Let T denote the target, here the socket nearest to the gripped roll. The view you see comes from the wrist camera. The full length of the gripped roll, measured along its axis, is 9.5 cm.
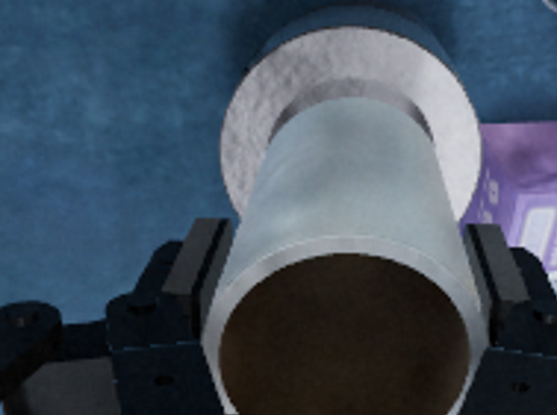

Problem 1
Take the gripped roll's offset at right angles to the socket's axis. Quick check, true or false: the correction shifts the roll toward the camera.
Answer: False
